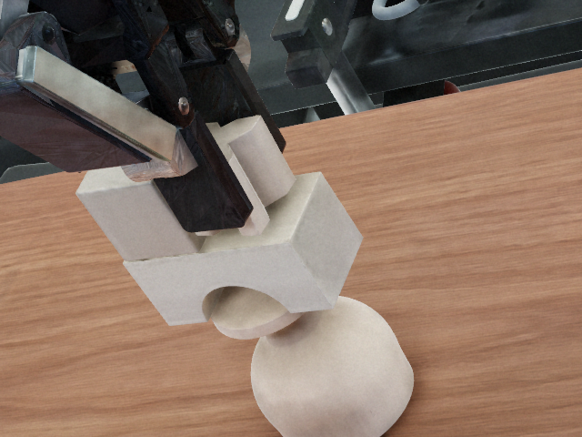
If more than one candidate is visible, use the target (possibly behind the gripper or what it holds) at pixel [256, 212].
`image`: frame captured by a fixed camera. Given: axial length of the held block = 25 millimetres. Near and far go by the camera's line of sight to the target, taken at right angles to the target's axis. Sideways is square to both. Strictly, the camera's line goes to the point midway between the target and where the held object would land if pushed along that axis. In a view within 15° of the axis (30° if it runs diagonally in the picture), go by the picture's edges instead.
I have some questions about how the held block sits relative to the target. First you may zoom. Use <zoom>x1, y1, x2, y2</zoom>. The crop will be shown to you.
<zoom>130, 120, 340, 330</zoom>
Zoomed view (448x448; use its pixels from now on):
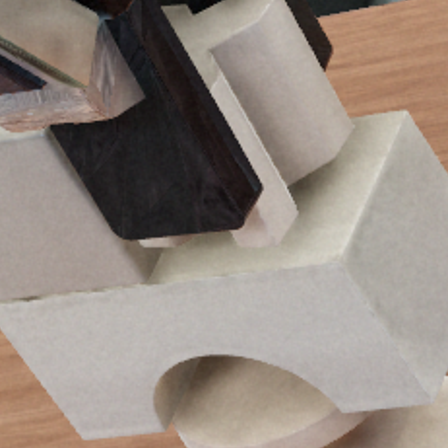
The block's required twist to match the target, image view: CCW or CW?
CCW
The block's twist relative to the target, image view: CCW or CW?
CW
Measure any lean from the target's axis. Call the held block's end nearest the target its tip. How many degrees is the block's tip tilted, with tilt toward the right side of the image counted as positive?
-3.3°
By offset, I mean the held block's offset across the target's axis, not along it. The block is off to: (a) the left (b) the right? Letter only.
a
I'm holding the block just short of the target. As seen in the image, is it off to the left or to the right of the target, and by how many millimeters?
To the left, 1.7 mm
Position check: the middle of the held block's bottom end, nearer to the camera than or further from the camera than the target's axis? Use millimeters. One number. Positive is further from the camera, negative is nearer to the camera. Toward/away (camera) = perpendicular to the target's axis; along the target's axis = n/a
-2.4
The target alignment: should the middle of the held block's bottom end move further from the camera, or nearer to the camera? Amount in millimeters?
further, 2.4 mm
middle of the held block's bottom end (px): (248, 187)
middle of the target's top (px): (269, 197)
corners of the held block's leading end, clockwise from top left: (218, 129), (357, 126), (278, 248), (139, 248)
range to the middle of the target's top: 60.9 cm
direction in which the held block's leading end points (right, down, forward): [0.41, 0.73, 0.54]
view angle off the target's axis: 57.6°
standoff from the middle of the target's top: 4.8 mm
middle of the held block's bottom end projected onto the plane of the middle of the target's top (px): (264, 212)
